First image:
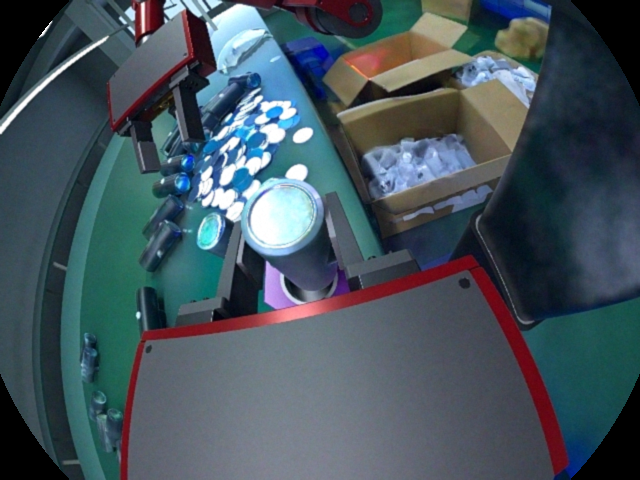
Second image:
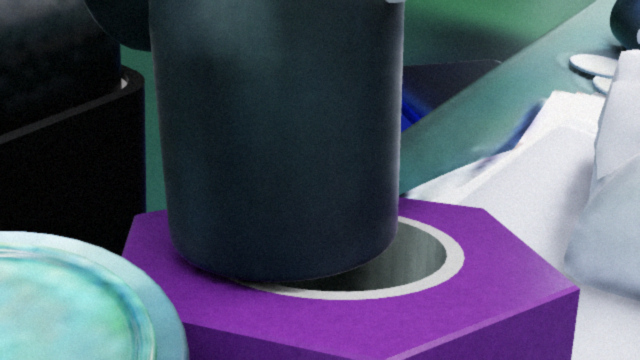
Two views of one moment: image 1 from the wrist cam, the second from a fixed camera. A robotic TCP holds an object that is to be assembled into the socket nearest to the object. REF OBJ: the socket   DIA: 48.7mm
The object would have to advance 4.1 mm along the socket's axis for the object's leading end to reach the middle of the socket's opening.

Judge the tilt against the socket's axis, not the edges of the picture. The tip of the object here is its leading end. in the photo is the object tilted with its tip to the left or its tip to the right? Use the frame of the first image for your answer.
right
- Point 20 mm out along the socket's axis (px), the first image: (306, 274)
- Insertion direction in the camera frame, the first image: [0.06, 0.26, 0.96]
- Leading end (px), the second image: (284, 230)
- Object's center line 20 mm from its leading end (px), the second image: (281, 140)

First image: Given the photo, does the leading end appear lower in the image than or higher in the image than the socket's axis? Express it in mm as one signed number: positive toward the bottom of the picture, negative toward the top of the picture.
-9.5

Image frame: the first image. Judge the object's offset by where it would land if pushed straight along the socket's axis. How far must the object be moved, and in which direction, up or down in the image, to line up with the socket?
9.5 mm down
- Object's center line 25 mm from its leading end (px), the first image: (308, 259)
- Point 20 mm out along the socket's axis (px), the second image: (335, 155)
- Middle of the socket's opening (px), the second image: (332, 245)
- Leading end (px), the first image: (312, 267)

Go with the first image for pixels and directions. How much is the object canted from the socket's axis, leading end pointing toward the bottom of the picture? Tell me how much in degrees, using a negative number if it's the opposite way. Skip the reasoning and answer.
6

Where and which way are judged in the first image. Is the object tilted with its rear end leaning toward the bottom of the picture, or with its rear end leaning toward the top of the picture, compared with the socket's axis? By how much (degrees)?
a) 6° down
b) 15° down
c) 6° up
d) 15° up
c
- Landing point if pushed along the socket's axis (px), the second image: (284, 248)
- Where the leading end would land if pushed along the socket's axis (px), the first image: (313, 267)
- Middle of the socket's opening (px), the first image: (308, 277)
